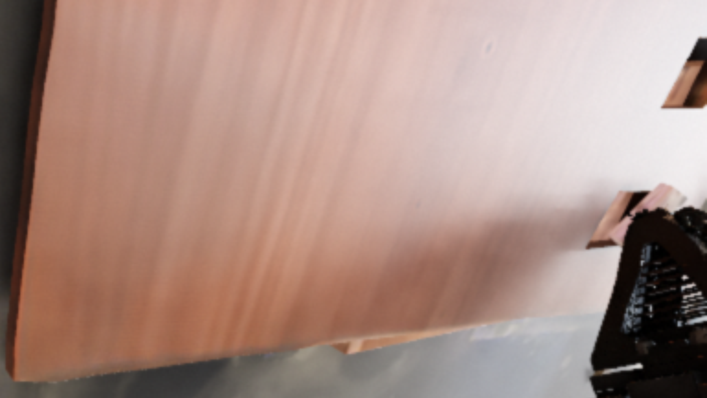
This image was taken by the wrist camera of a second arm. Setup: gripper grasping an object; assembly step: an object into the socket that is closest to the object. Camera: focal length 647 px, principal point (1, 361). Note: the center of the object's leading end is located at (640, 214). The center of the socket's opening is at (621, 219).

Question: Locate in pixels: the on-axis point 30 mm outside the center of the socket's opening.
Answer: (689, 237)
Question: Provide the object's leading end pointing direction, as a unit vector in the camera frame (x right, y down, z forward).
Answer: [-0.31, -0.58, 0.75]
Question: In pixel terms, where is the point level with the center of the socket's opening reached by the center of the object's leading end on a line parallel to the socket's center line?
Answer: (626, 210)
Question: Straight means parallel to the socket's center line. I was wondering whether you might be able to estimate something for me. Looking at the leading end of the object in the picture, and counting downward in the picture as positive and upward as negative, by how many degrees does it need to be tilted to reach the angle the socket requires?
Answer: +7°
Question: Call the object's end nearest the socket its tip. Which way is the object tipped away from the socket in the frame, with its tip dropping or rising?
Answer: rising
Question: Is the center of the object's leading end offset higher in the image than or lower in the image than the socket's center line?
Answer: Higher
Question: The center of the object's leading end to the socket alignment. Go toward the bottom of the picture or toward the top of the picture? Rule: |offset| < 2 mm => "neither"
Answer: Down
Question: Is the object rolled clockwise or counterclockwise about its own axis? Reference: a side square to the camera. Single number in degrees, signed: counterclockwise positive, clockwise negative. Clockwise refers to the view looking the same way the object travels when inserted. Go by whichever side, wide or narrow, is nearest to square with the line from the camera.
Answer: -9
